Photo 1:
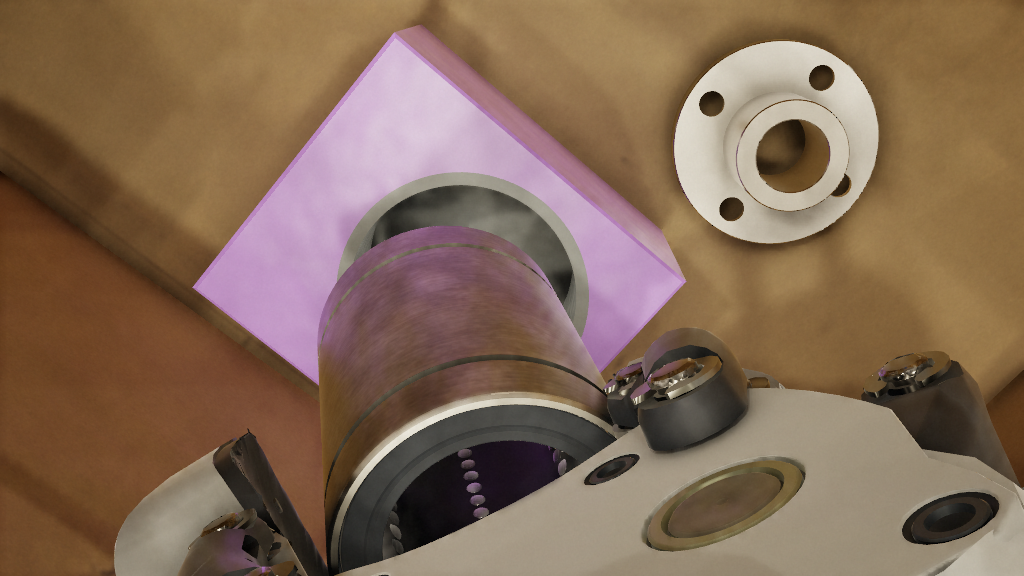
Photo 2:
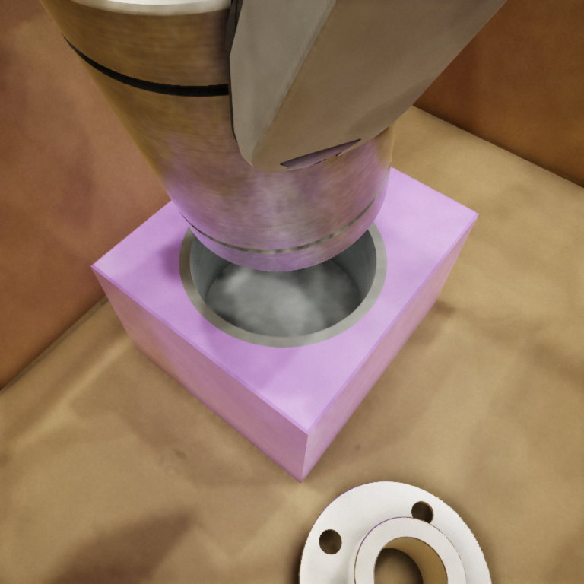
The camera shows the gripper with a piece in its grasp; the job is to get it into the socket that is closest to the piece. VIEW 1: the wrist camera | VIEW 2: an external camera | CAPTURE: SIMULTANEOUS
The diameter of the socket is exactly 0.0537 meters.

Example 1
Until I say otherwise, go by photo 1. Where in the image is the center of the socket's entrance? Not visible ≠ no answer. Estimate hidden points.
(462, 297)

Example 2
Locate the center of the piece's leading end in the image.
(441, 339)

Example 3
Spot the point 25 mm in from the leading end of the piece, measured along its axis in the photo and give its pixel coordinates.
(458, 397)

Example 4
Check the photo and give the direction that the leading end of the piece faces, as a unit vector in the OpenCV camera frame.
[-0.19, -0.40, 0.90]

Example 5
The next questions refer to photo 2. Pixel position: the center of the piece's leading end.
(281, 174)

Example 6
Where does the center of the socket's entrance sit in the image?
(283, 253)

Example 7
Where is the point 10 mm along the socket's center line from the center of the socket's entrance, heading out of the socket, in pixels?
(283, 232)

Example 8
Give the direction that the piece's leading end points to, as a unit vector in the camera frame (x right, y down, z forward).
[0.11, 0.33, 0.94]

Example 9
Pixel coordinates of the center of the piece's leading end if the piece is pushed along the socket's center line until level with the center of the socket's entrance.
(281, 247)

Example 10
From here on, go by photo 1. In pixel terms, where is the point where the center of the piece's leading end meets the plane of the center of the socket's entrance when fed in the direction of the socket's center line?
(453, 299)

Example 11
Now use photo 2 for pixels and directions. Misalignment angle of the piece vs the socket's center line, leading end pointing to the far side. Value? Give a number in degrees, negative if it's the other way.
12.7

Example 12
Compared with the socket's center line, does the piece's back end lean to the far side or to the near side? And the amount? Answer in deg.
12.7 degrees to the near side

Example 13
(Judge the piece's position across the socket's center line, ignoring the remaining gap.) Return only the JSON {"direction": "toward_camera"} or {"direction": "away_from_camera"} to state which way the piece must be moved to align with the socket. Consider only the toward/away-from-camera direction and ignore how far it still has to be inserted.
{"direction": "toward_camera"}

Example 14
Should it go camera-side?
Yes.

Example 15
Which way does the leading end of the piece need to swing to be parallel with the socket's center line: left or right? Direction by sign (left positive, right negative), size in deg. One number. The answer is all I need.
7.4

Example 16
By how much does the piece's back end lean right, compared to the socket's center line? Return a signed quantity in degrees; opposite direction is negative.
-7.4

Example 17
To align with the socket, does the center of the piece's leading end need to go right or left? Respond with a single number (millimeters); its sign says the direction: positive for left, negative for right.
-0.6

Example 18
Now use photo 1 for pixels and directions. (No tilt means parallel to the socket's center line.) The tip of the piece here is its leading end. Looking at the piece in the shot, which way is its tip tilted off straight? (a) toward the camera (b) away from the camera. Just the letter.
a

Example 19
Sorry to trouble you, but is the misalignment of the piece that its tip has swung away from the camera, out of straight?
No
